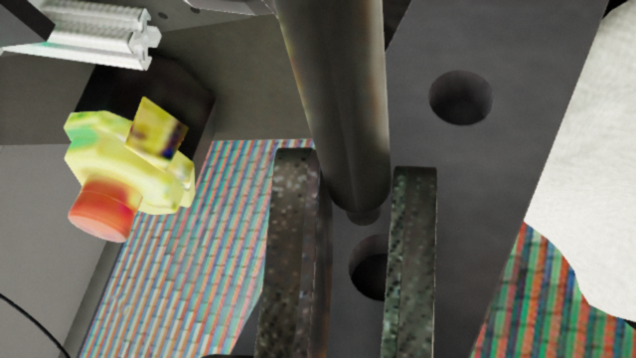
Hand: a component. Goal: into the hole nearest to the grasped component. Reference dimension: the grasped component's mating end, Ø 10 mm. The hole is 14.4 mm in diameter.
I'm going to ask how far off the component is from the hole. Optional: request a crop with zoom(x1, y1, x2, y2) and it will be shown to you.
zoom(180, 58, 480, 358)
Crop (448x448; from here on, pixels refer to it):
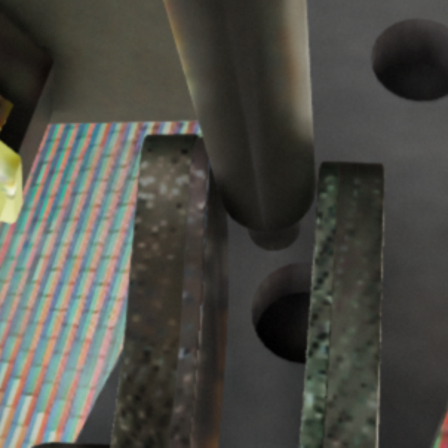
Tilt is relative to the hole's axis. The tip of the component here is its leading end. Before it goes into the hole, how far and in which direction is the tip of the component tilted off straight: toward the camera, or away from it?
3° away from the camera
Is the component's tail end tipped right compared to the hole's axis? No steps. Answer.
No
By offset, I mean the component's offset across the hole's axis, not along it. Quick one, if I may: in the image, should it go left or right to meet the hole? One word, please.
right
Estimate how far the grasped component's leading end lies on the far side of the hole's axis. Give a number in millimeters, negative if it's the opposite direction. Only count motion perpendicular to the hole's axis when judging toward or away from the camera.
2
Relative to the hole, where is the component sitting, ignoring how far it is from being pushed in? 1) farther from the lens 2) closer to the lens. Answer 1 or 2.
1
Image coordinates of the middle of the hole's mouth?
(304, 312)
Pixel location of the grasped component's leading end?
(273, 226)
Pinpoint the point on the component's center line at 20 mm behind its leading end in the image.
(262, 160)
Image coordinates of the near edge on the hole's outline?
(305, 364)
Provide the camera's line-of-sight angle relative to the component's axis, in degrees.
19
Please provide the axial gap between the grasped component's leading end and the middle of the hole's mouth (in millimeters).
26
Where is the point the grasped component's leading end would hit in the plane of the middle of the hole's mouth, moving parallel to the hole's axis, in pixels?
(277, 298)
